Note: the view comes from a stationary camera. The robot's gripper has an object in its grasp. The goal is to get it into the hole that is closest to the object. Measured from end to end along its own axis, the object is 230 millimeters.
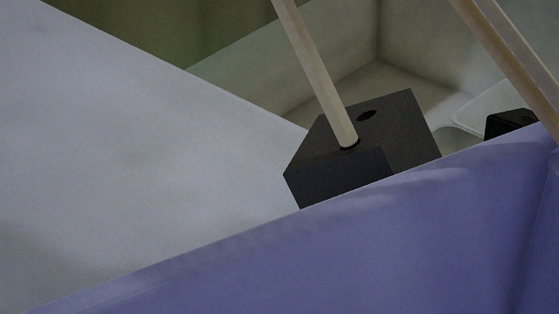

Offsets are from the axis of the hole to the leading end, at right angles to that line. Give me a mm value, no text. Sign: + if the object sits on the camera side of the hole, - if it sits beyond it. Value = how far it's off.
5.2

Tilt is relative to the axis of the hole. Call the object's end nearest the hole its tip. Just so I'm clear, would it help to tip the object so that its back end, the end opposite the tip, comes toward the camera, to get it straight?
Yes

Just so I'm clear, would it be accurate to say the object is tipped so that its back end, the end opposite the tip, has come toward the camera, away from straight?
No
